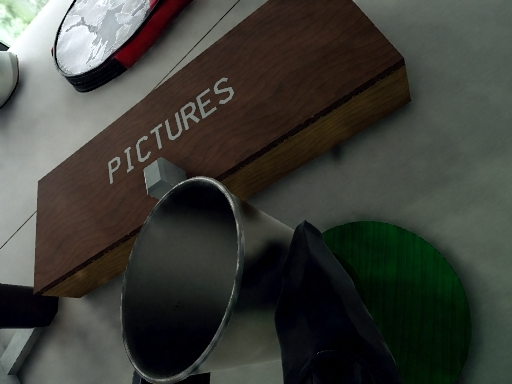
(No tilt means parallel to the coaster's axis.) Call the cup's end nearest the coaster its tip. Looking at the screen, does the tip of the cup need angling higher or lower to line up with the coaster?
Higher
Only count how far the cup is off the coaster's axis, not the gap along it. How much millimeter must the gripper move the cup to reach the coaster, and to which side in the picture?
16 mm to the right
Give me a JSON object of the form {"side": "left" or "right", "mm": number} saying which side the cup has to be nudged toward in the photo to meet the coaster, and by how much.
{"side": "right", "mm": 16}
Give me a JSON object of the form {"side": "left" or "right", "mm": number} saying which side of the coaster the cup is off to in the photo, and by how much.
{"side": "left", "mm": 16}
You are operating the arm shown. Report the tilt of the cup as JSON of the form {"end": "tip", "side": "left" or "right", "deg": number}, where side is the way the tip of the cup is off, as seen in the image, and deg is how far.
{"end": "tip", "side": "right", "deg": 15}
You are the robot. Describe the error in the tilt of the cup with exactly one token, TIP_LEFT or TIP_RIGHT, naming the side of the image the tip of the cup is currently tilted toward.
TIP_RIGHT
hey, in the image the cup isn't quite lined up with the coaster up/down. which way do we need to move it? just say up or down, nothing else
down
